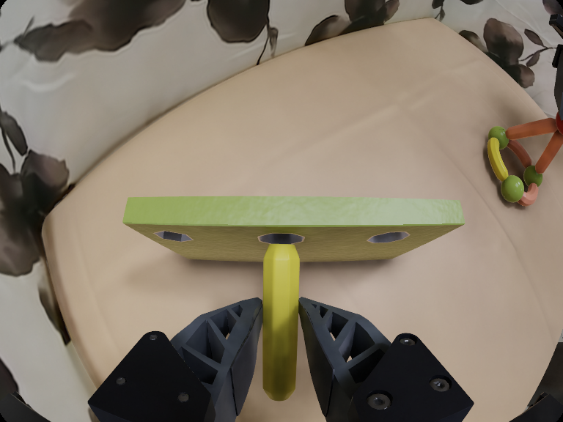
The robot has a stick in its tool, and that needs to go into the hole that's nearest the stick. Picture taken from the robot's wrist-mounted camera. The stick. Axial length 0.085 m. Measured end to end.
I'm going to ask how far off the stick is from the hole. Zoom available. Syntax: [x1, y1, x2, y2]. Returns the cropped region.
[210, 170, 390, 350]
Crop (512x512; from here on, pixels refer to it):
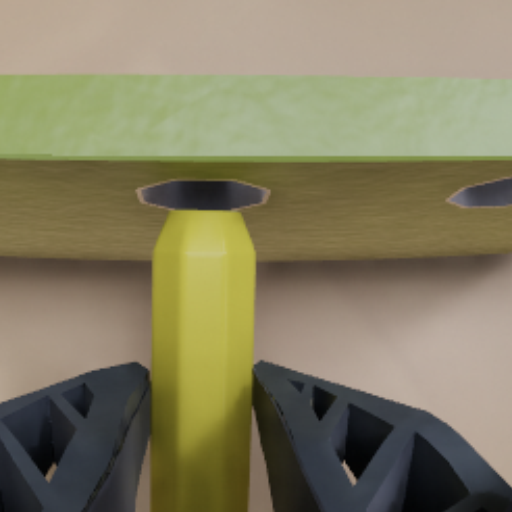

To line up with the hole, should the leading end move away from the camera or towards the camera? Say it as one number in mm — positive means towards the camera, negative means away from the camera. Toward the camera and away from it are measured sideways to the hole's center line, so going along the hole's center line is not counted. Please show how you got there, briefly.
Leading end at [204, 210], hole at [203, 196]
Gap along the axis ≈ 3.0 mm
Pushed straight in, it lands at [204, 193]
Its miss has a component of 3.0 px towards the camera
Scale that way ≈ 1.42 px/mm
Offset = 3.0 / 1.42 = 2.1 mm
So: -2.1

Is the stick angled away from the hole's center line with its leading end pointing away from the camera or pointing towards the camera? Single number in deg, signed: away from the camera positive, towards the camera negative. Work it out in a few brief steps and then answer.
If it were straight, the stick would be seen about 77° from end-on
It's seen about 89° from end-on
Its rear end leans 89 - 77 = 12° away from the camera, so its leading end points towards the camera
So: -12
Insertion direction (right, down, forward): [0.00, -0.93, 0.36]
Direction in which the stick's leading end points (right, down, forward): [0.02, -0.99, 0.16]
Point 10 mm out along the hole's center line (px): [203, 252]
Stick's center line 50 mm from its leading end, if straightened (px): [203, 502]
